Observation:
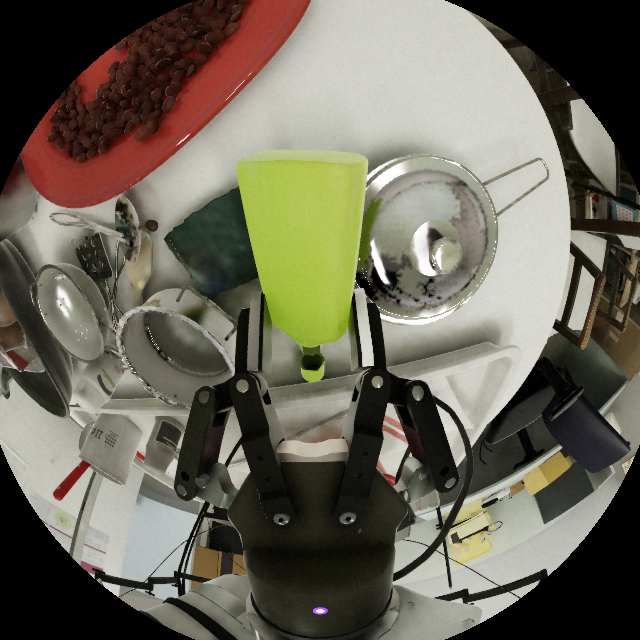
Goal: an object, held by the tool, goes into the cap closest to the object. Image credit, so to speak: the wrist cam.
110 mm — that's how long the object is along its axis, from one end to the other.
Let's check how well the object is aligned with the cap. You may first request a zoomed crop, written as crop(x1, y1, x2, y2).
crop(220, 250, 380, 410)
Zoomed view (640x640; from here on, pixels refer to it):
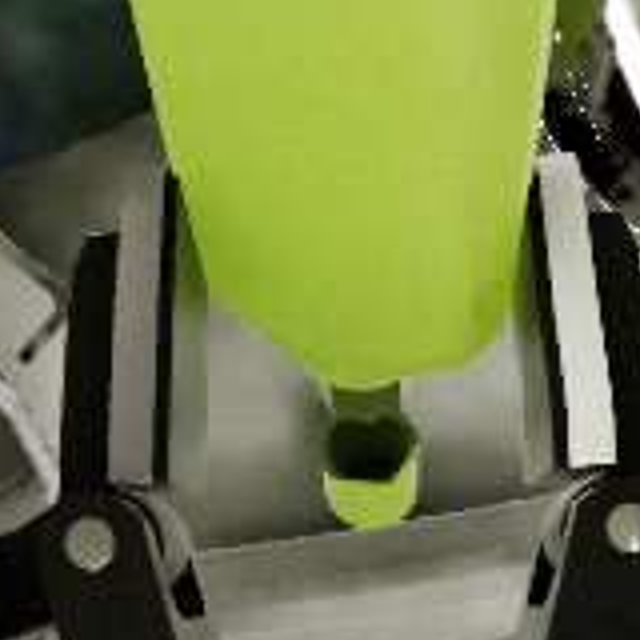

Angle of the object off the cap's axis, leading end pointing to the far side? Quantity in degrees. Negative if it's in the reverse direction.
6.1

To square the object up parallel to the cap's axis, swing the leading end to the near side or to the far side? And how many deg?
near side, 6.1°

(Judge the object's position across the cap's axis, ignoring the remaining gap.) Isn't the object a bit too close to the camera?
Yes

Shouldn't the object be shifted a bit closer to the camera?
No
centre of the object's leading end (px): (363, 384)
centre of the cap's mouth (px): (367, 445)
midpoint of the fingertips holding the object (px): (350, 170)
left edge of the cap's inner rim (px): (324, 449)
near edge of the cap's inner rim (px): (371, 481)
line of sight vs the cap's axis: 34.2°
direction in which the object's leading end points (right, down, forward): [0.01, 0.62, 0.79]
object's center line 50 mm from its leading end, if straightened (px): (340, 126)
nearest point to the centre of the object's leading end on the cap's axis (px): (357, 342)
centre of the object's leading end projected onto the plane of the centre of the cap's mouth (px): (373, 484)
